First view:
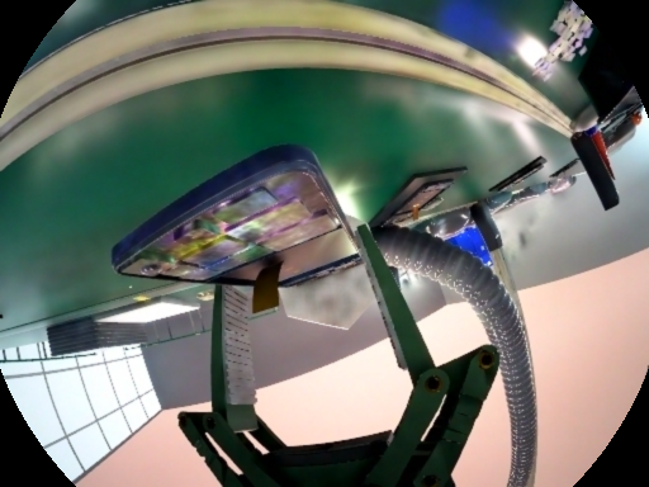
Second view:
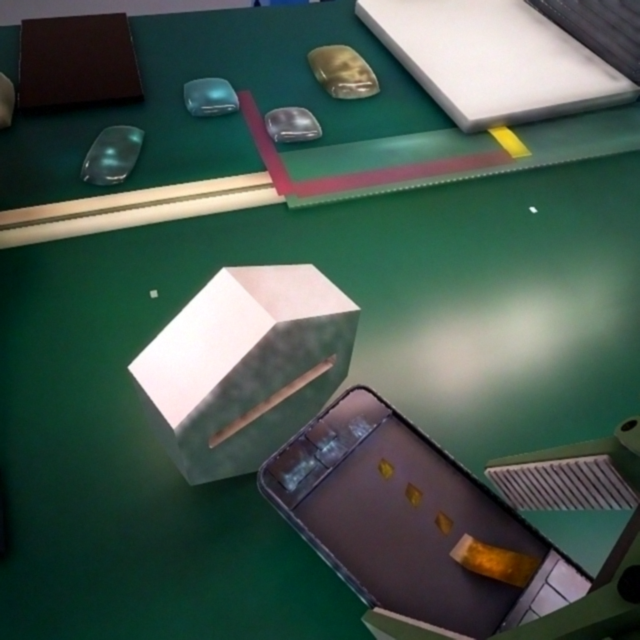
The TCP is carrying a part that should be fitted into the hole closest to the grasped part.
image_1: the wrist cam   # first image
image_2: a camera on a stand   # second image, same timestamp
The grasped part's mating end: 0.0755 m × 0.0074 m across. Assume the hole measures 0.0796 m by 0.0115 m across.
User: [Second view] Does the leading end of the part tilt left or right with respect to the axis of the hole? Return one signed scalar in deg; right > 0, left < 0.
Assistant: -5
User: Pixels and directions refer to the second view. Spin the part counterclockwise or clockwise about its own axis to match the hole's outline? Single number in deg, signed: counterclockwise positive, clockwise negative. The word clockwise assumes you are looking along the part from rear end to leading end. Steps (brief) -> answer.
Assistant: Across its leading end, its midline runs from (256, 471) to (353, 384)
Matched to the hole, that would run from (256, 471) to (353, 384)
So it's rolled about 0°
So: 0
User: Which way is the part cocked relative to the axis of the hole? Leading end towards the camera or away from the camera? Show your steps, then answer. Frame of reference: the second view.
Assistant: If it were straight, the part would be seen about 71° from end-on
It's seen about 75° from end-on
Its rear end leans 75 - 71 = 4° away from the camera, so its leading end points towards the camera
So: Towards
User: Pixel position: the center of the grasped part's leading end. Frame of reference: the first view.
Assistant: (323, 271)
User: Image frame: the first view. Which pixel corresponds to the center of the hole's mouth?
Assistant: (327, 270)
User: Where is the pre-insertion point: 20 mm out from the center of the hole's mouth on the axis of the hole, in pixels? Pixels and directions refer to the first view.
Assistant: (325, 268)
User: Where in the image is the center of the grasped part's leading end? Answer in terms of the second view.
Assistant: (307, 425)
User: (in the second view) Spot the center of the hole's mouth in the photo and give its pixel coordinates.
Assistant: (276, 398)
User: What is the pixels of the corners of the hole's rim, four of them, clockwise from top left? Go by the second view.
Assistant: (207, 438), (336, 352), (334, 364), (209, 449)
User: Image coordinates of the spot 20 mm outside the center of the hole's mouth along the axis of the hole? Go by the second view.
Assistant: (301, 427)
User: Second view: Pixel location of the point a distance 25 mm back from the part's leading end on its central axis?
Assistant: (345, 461)
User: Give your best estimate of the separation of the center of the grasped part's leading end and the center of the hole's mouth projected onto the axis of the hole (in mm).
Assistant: 21.9
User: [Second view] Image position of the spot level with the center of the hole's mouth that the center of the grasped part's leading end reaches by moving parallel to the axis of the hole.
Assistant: (279, 394)
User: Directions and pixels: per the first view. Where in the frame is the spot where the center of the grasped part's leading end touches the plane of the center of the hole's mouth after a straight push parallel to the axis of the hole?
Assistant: (326, 272)
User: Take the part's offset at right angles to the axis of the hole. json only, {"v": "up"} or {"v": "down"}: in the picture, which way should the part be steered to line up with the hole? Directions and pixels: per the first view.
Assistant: {"v": "up"}
